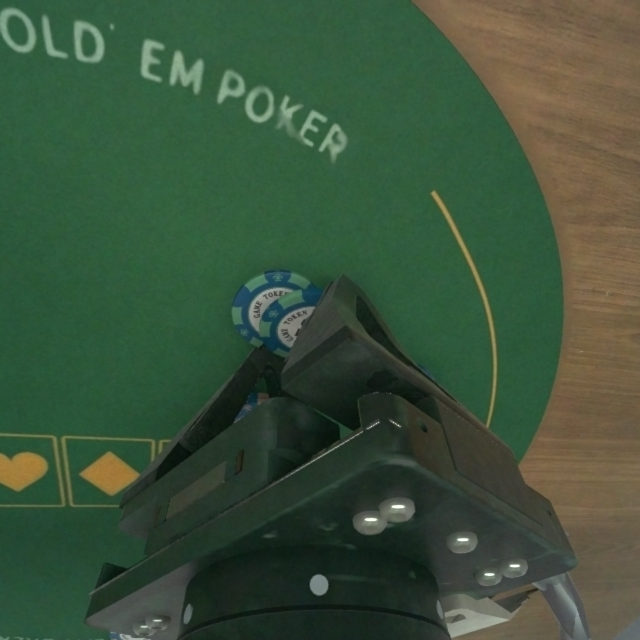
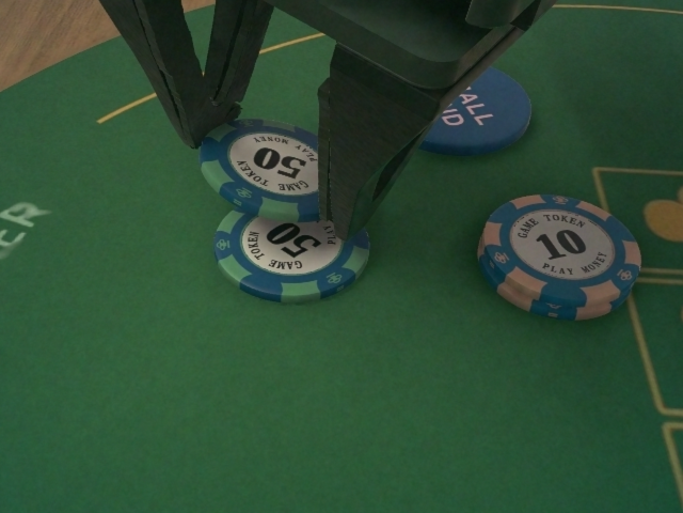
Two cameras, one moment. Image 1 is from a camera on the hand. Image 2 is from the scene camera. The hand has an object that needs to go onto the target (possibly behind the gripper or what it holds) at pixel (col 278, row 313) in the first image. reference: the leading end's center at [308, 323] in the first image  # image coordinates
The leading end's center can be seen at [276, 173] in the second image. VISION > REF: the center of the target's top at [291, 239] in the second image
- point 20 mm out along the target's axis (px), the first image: [281, 340]
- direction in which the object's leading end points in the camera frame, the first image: [-0.15, -0.72, 0.68]
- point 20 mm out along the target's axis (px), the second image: [291, 177]
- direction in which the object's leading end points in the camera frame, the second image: [-0.27, 0.74, 0.62]
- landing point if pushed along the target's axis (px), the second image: [276, 211]
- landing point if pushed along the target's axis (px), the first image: [304, 307]
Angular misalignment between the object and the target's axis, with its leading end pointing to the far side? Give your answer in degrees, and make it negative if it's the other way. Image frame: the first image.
-13.9
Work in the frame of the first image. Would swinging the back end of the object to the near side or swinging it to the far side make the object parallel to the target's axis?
near side
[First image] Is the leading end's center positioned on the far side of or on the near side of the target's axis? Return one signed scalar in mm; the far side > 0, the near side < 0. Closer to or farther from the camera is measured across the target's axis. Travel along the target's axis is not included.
-1
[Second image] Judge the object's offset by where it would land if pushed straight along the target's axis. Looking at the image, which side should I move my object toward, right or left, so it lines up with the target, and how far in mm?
Right, 4 mm
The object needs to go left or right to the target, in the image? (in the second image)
Right
